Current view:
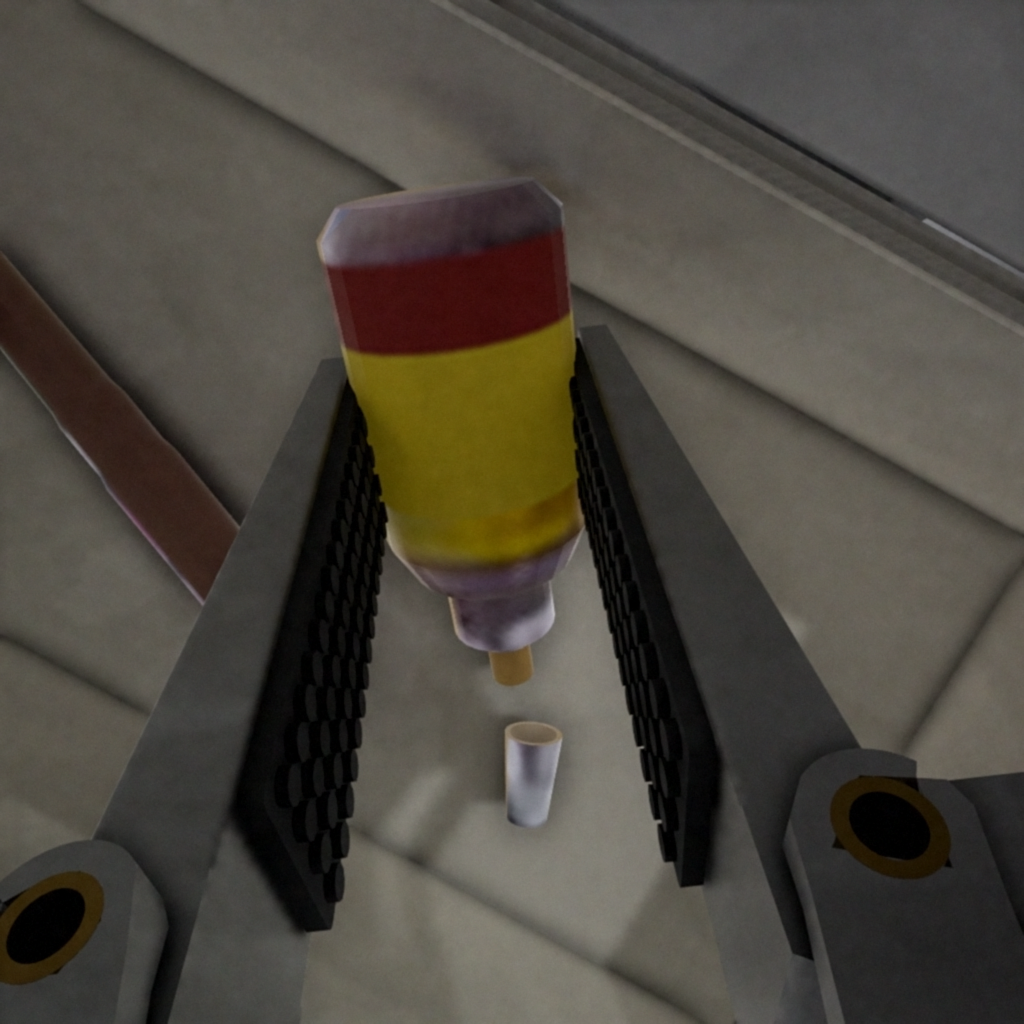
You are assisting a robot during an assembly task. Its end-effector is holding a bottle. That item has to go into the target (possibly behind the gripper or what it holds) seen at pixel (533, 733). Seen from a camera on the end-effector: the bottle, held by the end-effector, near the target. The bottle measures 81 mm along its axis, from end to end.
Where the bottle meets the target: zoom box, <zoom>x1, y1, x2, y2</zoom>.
<zoom>370, 470, 710, 810</zoom>
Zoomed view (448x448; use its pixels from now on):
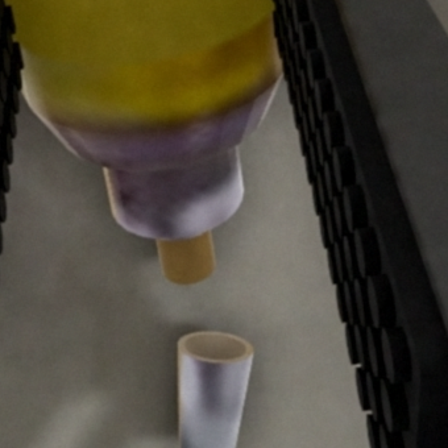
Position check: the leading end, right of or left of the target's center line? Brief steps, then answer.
Leading end at (188, 266), target at (215, 346)
Gap along the axis ≈ 12.0 mm
Pushed straight in, it lands at (181, 350)
Its miss has a component of 33.2 px left
Scale that way ≈ 7.18 px/mm
Offset = 33.2 / 7.18 = 4.6 mm
Answer: Left
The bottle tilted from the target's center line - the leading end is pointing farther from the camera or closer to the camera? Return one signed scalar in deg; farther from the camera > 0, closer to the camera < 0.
22
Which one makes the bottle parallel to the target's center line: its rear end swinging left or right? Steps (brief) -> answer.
Leading end at (188, 266)
30 mm back along its center line: (157, 75)
If it were straight, that would be at (206, 49)
The difference has a component of 43.0 px left
At about 7.79 px/mm, that's 43.0 / 7.79 = 5.5 mm
Its rear end leans asin(5.5 / 30) = 11° that way, so its leading end points right
Answer: Right
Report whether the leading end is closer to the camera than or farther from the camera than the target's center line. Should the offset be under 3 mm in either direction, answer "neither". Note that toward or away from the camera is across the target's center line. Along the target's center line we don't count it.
neither
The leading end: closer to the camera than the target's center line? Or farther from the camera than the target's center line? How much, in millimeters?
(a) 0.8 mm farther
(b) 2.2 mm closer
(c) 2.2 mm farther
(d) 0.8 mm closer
b
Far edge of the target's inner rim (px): (215, 334)
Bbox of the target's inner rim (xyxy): [184, 334, 246, 360]
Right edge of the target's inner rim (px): (246, 349)
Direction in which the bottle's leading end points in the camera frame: [0.13, 0.88, 0.46]
